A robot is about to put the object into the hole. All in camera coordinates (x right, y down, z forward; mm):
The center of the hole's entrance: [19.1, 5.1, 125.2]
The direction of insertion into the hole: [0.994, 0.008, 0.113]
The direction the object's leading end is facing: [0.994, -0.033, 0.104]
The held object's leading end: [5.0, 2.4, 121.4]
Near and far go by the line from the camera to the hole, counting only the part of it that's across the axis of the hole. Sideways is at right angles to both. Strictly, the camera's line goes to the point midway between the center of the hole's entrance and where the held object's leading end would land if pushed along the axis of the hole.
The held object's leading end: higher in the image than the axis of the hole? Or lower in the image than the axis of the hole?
higher
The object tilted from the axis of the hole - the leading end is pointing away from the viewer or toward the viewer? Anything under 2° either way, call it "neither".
neither
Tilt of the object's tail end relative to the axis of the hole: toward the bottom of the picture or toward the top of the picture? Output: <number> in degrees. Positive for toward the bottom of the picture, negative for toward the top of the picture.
2
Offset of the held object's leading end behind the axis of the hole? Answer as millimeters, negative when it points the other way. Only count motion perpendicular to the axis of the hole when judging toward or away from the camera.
-2.3
